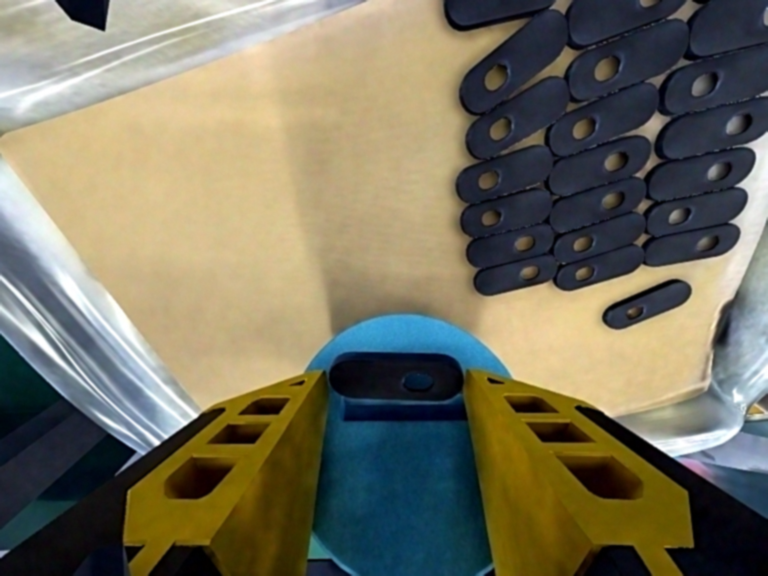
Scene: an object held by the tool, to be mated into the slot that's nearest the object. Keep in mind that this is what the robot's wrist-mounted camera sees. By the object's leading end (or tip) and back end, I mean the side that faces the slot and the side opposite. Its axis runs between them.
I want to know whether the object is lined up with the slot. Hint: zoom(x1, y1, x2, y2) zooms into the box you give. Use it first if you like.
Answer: zoom(200, 220, 480, 500)
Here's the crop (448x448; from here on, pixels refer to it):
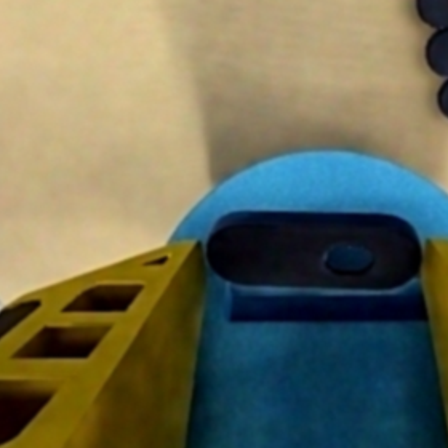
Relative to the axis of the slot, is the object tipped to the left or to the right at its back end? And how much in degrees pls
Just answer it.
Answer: left, 1°
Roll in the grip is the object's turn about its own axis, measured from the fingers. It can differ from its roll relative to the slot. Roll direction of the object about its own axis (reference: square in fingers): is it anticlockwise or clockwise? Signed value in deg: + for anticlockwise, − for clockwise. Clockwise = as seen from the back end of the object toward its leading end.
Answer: -1
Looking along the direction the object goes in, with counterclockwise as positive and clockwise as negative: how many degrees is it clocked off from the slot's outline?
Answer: -2°
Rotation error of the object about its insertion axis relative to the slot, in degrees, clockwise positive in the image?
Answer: +2
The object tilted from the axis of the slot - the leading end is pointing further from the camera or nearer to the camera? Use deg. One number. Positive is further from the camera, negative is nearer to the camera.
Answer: -21
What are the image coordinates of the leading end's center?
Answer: (312, 283)
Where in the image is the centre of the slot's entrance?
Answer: (330, 299)
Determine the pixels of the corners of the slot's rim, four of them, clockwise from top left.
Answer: (226, 280), (434, 278), (444, 320), (221, 321)
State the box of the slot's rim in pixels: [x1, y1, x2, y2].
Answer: [221, 278, 444, 321]
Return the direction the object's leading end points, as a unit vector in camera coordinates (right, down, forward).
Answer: [0.02, 0.91, 0.42]
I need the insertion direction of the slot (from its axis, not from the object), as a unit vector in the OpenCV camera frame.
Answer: [0.03, 0.70, 0.72]
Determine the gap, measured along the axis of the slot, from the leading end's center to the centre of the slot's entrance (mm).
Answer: 10 mm
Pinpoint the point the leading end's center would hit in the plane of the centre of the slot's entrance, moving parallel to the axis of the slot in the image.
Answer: (312, 298)
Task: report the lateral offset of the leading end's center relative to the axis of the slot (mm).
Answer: 5 mm
